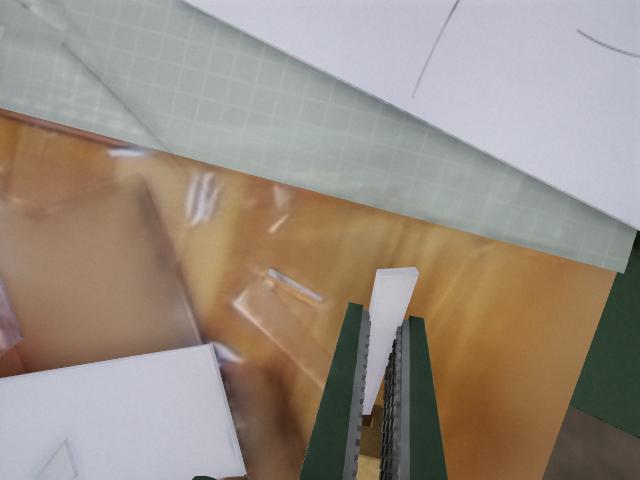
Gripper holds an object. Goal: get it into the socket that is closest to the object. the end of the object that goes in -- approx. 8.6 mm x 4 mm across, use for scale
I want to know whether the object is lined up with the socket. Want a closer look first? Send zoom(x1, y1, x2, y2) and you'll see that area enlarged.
zoom(290, 340, 400, 450)
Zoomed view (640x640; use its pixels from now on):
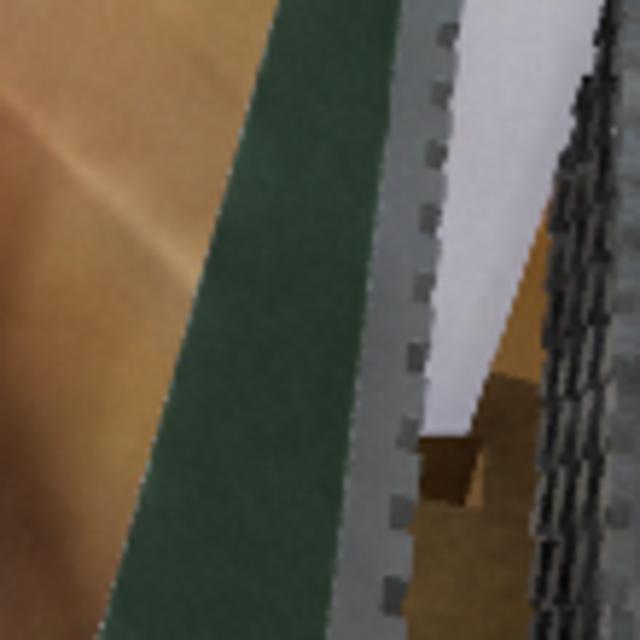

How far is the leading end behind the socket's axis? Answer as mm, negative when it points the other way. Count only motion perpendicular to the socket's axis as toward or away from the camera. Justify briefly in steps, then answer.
Leading end at (407, 413), socket at (394, 452)
Gap along the axis ≈ 0.8 mm
Pushed straight in, it lands at (404, 423)
Its miss has a component of 30.9 px away from the viewer
Scale that way ≈ 12.21 px/mm
Offset = 30.9 / 12.21 = 2.5 mm
So: 2.5

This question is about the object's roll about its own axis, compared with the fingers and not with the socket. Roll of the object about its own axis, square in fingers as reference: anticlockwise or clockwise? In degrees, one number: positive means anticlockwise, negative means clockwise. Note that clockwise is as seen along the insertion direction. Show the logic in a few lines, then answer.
Across its leading end, its midline runs from (352, 411) to (460, 416)
Square in the fingers, that would run from (352, 401) to (461, 425)
So it's rolled about 14° anticlockwise
So: 14

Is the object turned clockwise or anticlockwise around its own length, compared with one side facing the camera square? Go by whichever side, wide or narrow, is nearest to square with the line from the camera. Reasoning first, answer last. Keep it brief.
Across its leading end, its midline runs from (352, 411) to (460, 416)
Square to the camera, that would run from (353, 397) to (461, 430)
So it's rolled about 20° anticlockwise
So: anticlockwise

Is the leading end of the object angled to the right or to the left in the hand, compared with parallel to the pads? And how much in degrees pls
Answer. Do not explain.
right, 1°

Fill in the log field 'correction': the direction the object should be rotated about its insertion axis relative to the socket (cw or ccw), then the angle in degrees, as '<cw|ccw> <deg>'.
cw 14

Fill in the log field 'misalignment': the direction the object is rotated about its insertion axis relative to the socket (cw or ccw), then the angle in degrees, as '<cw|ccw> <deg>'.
ccw 14

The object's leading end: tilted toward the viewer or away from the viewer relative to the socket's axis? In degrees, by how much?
0°

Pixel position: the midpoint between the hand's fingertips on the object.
(511, 27)

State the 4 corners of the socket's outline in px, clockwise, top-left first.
(310, 395), (485, 436), (481, 511), (301, 469)

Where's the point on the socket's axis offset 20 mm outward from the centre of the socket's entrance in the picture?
(470, 186)
